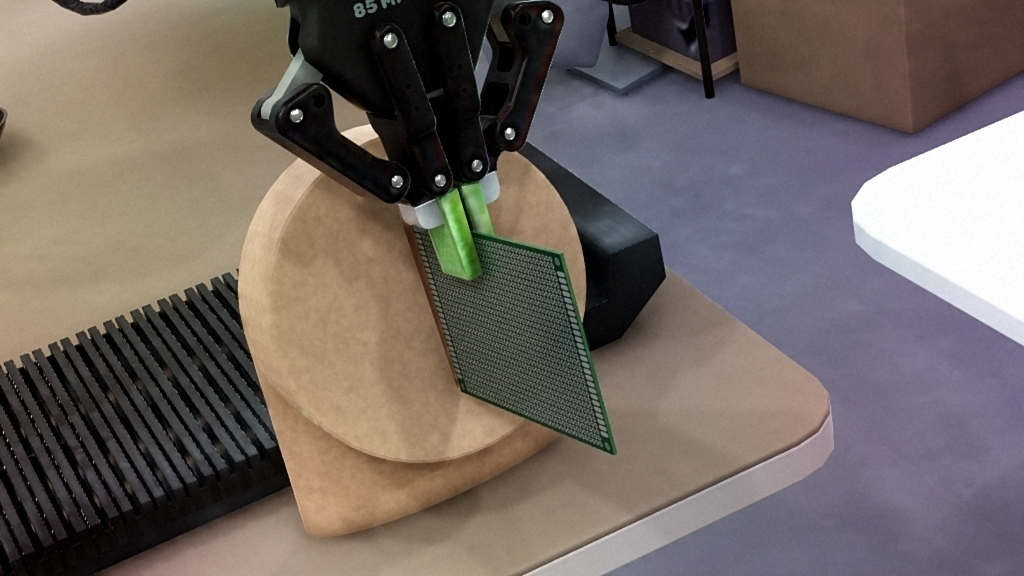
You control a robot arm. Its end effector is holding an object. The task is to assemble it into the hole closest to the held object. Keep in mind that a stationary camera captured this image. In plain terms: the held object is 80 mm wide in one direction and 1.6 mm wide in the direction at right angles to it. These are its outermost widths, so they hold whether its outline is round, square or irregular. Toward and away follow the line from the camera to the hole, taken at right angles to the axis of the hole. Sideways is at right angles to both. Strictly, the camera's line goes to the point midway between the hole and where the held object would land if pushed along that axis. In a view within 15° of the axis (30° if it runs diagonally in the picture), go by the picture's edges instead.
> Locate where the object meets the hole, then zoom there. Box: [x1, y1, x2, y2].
[350, 160, 700, 510]
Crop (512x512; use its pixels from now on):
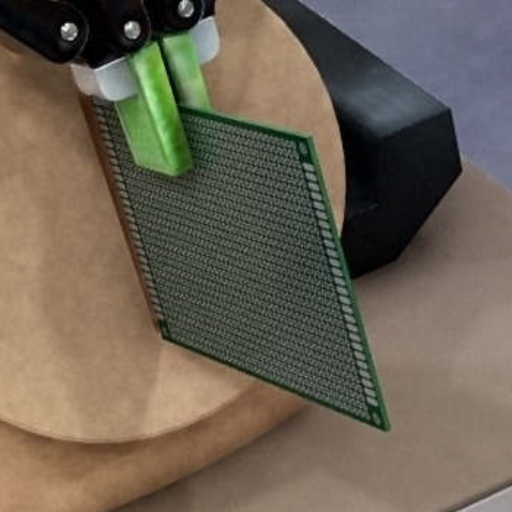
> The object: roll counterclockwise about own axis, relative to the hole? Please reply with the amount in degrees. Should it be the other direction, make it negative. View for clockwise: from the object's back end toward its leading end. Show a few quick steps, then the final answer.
Across its leading end, its midline runs from (89, 81) to (164, 337)
Matched to the hole, that would run from (87, 82) to (166, 337)
So it's rolled about 1° clockwise
So: -1
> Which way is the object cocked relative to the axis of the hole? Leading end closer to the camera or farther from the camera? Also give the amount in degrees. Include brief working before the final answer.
If it were straight, the object would be seen about 21° from end-on
It's seen about 29° from end-on
Its back end leans 29 - 21 = 8° farther from the camera, so its leading end points closer to the camera
So: closer, 8°
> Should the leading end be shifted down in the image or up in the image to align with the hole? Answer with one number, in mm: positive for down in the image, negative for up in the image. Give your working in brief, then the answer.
Leading end at (127, 211), hole at (120, 199)
Gap along the axis ≈ 5.3 mm
Pushed straight in, it lands at (121, 209)
Its miss has a component of 8.5 px down in the image
Scale that way ≈ 3.49 px/mm
Offset = 8.5 / 3.49 = 2.4 mm
So: -2.4
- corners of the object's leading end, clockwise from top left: (86, 82), (91, 80), (167, 336), (162, 339)
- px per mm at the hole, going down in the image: 3.5
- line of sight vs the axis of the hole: 21°
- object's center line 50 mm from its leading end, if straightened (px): (190, 236)
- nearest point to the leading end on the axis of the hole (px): (126, 202)
